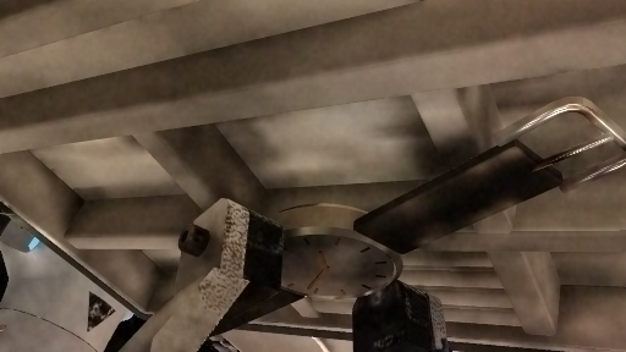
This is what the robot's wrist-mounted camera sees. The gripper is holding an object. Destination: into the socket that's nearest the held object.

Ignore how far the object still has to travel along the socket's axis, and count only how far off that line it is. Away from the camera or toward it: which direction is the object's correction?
Toward the camera.
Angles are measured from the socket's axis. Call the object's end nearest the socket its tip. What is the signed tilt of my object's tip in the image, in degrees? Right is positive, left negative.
-13.5°
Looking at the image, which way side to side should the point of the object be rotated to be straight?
Right
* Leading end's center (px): (328, 239)
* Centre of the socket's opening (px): (309, 181)
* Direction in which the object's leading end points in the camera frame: [0.07, -0.81, 0.58]
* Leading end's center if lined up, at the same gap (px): (295, 216)
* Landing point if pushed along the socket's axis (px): (340, 203)
